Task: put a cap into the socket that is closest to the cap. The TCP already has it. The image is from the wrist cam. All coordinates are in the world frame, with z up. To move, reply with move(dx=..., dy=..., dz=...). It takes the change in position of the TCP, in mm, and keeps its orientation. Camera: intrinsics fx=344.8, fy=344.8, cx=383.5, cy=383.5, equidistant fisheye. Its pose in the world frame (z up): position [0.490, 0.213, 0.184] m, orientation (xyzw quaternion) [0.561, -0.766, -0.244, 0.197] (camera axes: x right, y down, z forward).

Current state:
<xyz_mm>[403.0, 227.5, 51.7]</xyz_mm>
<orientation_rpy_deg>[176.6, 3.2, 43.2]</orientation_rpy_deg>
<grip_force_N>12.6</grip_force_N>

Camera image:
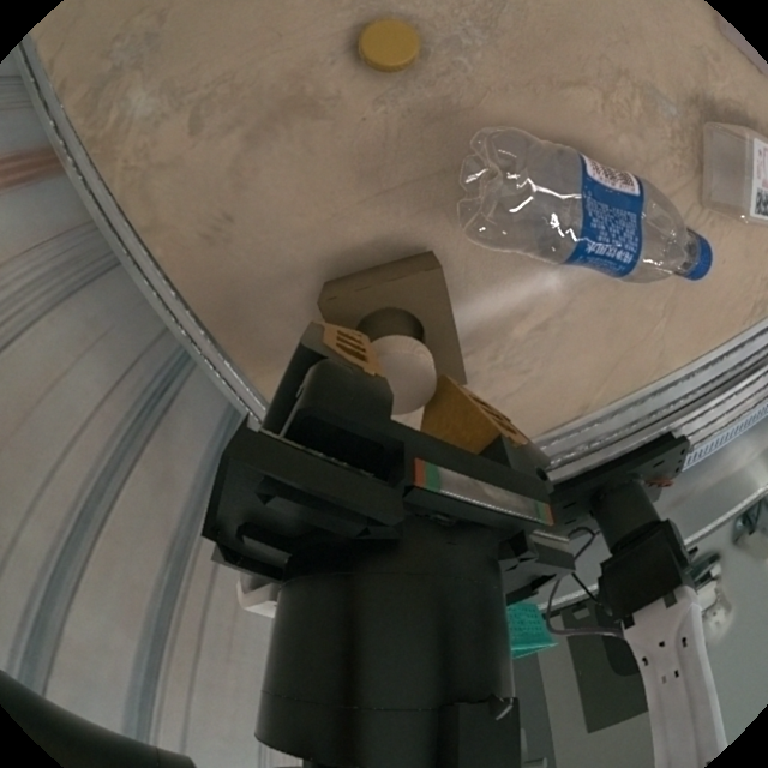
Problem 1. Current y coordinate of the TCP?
227.5
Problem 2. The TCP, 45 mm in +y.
move(dx=0.0, dy=45.0, dz=0.0)
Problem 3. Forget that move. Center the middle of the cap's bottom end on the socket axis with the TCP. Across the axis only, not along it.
move(dx=4.7, dy=0.6, dz=0.0)
